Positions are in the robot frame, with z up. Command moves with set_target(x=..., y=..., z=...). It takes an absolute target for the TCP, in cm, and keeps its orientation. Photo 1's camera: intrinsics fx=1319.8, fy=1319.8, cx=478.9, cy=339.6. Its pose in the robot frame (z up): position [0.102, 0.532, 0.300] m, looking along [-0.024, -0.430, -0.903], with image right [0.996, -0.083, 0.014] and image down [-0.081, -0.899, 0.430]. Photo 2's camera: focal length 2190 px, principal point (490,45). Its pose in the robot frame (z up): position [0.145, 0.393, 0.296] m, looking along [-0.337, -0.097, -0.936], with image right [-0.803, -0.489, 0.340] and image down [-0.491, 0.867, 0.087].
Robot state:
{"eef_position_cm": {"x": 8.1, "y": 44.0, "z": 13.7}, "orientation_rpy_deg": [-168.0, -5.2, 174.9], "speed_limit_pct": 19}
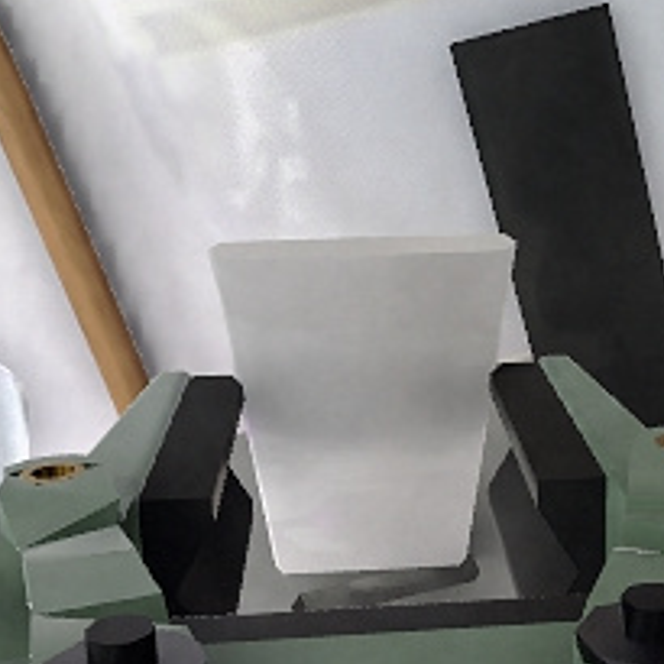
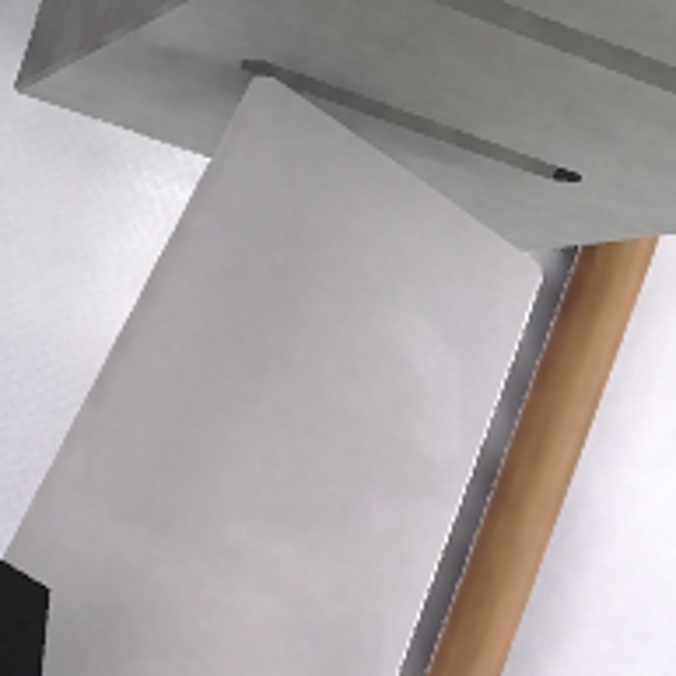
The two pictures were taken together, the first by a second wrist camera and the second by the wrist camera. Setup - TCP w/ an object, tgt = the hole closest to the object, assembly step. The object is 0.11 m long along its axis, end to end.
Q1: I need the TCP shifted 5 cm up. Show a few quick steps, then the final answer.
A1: Now at {"x": 8.1, "y": 44.0, "z": 13.7}
Move by {"x": 0.0, "y": 0.0, "z": 5.0}
x: 8.1 + 0.0 = 8.1
y: 44.0 + 0.0 = 44.0
z: 13.7 + 5.0 = 18.7
Answer: set_target(x=8.1, y=44.0, z=18.7)

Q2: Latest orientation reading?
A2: [-168.0, -5.2, 174.9]
